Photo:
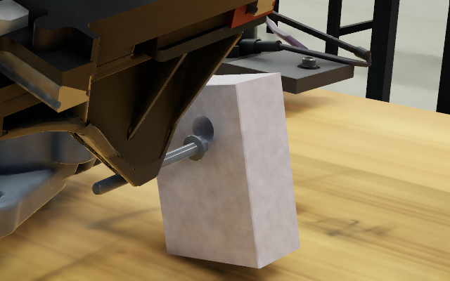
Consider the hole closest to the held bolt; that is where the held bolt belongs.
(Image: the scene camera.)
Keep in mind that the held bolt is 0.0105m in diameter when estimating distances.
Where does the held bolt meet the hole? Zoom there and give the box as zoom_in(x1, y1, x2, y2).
zoom_in(150, 90, 250, 190)
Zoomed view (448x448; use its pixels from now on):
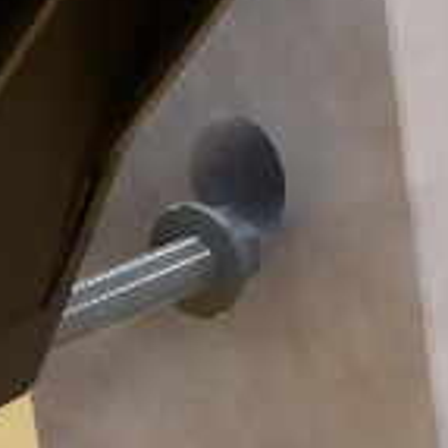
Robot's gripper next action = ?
Tilt the held bolt's tail end 4 deg up in the image and 3 deg farther from the camera, pivoting on its leading end. Move the held bolt 6 mm up in the image. Then slide it straight in.
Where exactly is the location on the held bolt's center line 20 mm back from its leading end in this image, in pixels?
(92, 306)
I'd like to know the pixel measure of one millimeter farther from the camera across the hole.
7.8
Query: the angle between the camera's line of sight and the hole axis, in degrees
45 deg
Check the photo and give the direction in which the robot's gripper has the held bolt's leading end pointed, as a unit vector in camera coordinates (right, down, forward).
[0.60, -0.26, 0.76]
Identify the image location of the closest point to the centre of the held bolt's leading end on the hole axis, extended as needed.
(215, 184)
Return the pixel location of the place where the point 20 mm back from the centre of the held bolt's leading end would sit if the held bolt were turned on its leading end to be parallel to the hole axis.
(78, 294)
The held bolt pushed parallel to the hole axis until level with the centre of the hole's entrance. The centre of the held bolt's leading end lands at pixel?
(257, 237)
